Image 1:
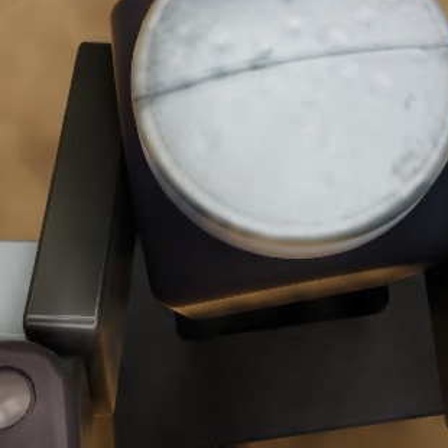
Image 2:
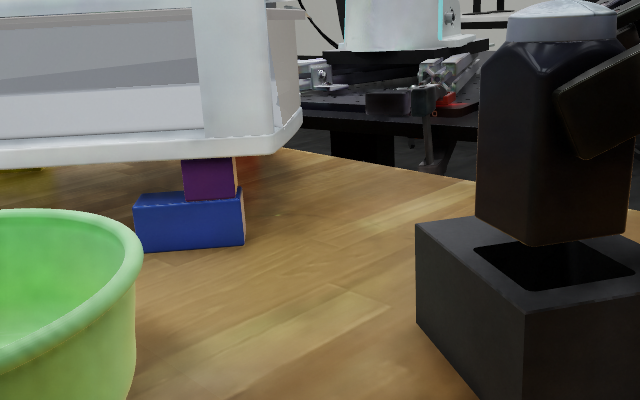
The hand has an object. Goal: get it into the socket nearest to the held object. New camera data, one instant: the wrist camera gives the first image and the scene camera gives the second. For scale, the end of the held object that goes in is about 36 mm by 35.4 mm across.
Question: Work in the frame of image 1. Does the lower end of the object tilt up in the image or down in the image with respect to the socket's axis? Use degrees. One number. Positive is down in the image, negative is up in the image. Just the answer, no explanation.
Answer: -1.1
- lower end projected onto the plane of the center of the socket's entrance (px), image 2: [544, 260]
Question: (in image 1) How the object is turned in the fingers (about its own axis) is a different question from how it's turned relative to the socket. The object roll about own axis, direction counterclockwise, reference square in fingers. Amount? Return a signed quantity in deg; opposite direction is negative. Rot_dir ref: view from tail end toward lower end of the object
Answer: 12.5
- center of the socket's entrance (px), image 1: [265, 217]
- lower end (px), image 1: [270, 195]
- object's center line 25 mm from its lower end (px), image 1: [281, 165]
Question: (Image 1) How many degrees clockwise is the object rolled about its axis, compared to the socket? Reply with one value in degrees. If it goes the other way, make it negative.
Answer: -2.6
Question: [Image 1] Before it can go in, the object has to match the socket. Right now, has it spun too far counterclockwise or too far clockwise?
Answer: counterclockwise
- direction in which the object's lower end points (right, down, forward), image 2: [0.04, 0.96, 0.27]
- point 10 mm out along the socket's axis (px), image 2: [551, 232]
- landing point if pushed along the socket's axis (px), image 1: [267, 208]
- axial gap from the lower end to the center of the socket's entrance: 12.7 mm
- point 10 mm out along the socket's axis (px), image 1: [267, 207]
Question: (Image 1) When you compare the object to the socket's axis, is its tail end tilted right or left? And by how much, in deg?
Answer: 1.1° right
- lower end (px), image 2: [546, 224]
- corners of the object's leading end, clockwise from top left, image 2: [471, 216], [558, 204], [629, 233], [530, 248]
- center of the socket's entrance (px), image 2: [549, 260]
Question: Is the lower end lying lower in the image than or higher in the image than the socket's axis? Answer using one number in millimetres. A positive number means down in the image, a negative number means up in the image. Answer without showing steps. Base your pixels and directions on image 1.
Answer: -1.6
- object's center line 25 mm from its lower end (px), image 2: [550, 150]
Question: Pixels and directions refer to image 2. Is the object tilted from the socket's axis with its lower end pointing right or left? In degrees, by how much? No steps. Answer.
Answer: 0.5° left
